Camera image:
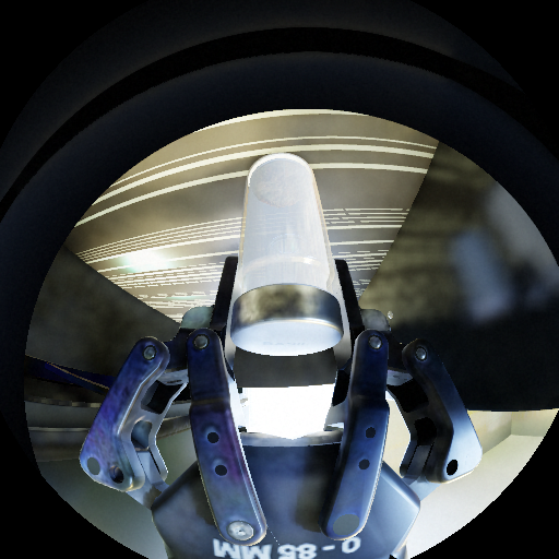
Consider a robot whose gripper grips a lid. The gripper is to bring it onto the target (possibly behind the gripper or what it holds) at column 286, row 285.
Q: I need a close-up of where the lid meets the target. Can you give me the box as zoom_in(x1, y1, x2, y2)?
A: zoom_in(190, 190, 380, 380)
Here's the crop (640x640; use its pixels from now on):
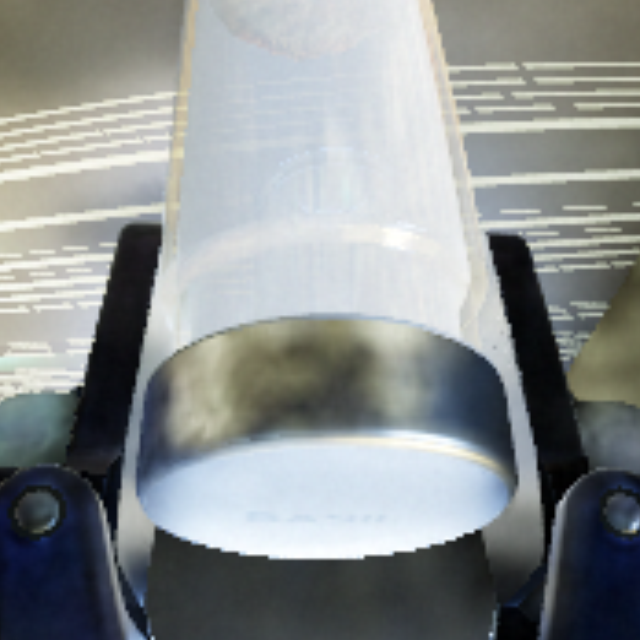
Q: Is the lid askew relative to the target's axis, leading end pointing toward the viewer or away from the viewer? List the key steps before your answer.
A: If it were straight, the lid would be seen about 72° from end-on
It's seen about 64° from end-on
Its tail end leans 72 - 64 = 8° toward the viewer, so its leading end points away from the viewer
Answer: Away
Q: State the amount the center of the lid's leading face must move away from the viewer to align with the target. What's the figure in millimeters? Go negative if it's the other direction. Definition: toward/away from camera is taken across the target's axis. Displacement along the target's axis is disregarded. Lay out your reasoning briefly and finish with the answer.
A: Leading end at [324, 410], target at [324, 320]
Gap along the axis ≈ 12.2 mm
Pushed straight on, it lands at [320, 320]
Its miss has a component of 0.0 px away from the viewer
Scale that way ≈ 3.25 px/mm
Offset = 0.0 / 3.25 = 0.0 mm
Answer: 0.0
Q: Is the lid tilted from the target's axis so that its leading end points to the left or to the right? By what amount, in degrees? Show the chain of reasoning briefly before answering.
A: Leading end at [324, 410]
10 mm back along its center line: [326, 486]
If it were straight, that would be at [328, 489]
The difference has a component of 1.7 px to the left
At about 8.45 px/mm, that's 1.7 / 8.45 = 0.2 mm
Its tail end leans asin(0.2 / 10) = 1° that way, so its leading end points to the right
Answer: 1° right
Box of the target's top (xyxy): [163, 236, 485, 376]
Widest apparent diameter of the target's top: 323 px
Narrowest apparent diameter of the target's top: 140 px
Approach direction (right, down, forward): [-0.03, -0.89, 0.45]
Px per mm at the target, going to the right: 7.7
